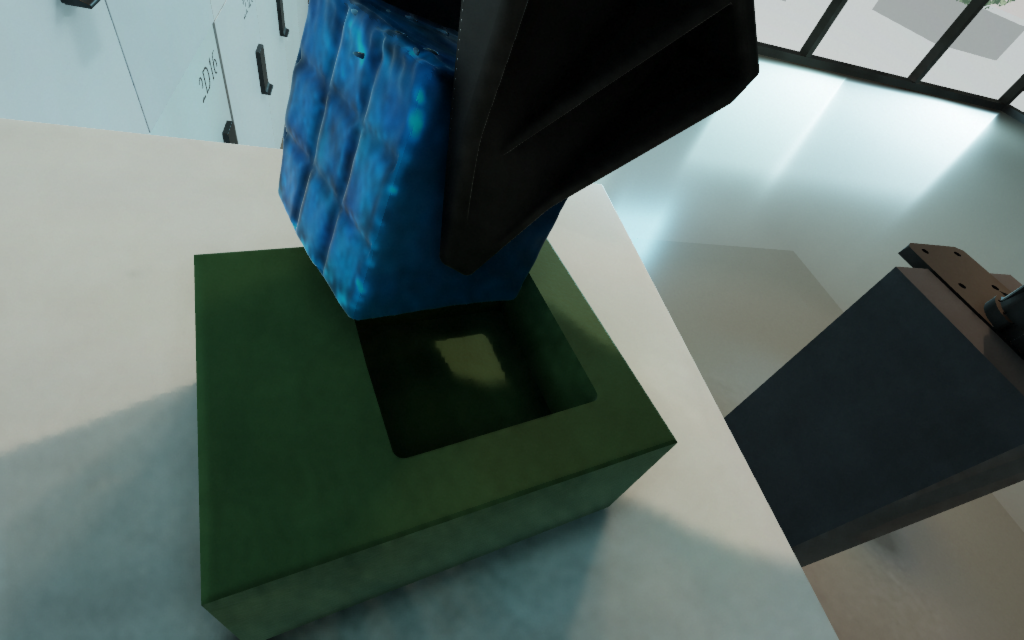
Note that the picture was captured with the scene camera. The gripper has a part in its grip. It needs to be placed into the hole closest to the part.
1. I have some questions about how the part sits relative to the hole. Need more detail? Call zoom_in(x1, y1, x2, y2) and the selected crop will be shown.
zoom_in(50, 50, 640, 640)
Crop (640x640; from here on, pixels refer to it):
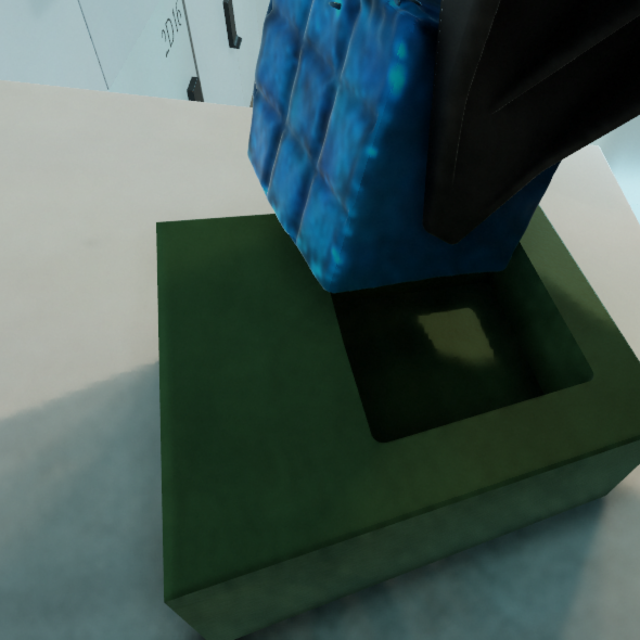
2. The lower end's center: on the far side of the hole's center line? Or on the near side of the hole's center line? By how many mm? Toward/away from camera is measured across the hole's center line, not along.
far side, 20.6 mm
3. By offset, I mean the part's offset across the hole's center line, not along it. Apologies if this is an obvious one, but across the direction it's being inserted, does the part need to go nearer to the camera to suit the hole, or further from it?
nearer
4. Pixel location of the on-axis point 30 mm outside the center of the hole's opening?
(475, 233)
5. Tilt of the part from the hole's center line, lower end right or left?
left
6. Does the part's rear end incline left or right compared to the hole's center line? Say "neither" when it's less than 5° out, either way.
right
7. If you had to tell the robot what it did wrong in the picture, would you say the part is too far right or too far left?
I'd say it's too far left.
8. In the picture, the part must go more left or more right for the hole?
More right
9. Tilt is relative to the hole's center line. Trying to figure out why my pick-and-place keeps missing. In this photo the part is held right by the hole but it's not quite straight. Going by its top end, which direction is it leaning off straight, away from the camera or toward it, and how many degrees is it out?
Away from the camera, 13°
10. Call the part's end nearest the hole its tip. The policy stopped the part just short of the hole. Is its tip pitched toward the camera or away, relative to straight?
Its tip is pitched toward the camera.
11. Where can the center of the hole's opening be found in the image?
(454, 309)
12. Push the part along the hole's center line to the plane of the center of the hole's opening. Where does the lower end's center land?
(376, 244)
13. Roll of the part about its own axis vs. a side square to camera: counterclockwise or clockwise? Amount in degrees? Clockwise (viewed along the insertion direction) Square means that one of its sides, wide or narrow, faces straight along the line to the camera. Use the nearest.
counterclockwise, 35°
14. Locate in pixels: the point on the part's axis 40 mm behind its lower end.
(423, 84)
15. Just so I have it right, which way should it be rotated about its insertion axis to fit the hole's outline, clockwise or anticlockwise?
Clockwise
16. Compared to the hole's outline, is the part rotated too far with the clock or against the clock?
against
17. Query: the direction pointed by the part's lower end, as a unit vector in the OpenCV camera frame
[-0.40, 0.75, 0.52]
